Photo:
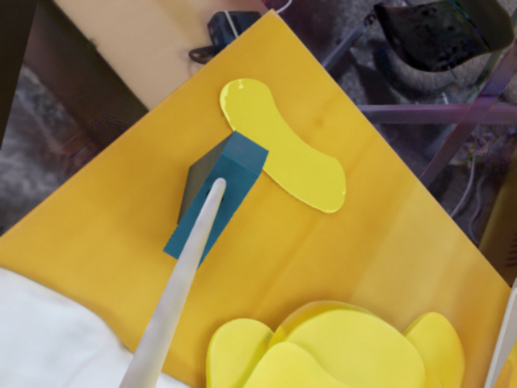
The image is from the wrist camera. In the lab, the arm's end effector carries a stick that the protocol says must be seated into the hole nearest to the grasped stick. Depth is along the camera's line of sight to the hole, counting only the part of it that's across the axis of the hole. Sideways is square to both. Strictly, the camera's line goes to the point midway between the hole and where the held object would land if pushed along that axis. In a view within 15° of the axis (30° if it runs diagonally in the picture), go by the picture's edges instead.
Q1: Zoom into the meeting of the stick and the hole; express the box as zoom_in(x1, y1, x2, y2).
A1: zoom_in(180, 140, 280, 240)
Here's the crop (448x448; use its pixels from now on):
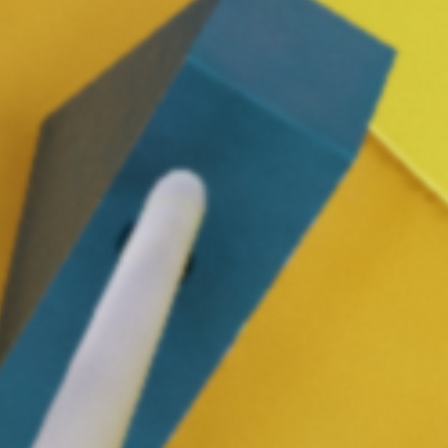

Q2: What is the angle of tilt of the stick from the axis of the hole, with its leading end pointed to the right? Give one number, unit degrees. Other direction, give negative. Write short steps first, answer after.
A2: Leading end at (184, 185)
30 mm back along its center line: (118, 345)
If it were straight, that would be at (99, 342)
The difference has a component of 18.8 px to the right
At about 12.8 px/mm, that's 18.8 / 12.8 = 1.5 mm
Its rear end leans asin(1.5 / 30) = 3° that way, so its leading end points to the left
Answer: -3

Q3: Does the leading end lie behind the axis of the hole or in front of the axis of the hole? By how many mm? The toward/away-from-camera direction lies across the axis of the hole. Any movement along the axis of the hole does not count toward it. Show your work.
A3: Leading end at (184, 185), hole at (154, 254)
Gap along the axis ≈ 1.9 mm
Pushed straight in, it lands at (189, 177)
Its miss has a component of 84.8 px toward the viewer
Scale that way ≈ 9.55 px/mm
Offset = 84.8 / 9.55 = 8.9 mm
Answer: 8.9 mm in front
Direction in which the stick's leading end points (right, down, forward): [0.10, -0.44, 0.89]
